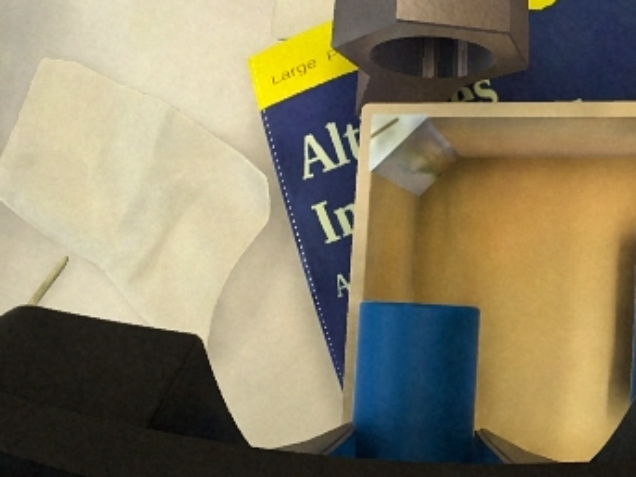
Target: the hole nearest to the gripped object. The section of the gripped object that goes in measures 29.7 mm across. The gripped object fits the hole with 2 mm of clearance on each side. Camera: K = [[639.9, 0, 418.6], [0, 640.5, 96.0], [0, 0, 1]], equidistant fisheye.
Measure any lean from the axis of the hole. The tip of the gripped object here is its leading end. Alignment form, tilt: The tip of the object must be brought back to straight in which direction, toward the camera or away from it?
The tip must be brought back 4.0° toward the camera.
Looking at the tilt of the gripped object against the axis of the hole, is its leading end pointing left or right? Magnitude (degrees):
Right, 0.5°
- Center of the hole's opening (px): (432, 58)
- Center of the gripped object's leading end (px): (419, 304)
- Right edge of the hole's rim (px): (496, 61)
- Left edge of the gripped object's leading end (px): (358, 300)
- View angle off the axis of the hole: 71.4°
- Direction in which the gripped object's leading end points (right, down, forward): [0.05, -0.94, 0.33]
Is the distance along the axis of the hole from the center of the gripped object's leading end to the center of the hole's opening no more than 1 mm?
No
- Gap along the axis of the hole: 63.0 mm
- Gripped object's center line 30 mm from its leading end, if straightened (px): (414, 422)
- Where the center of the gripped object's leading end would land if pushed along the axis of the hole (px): (430, 56)
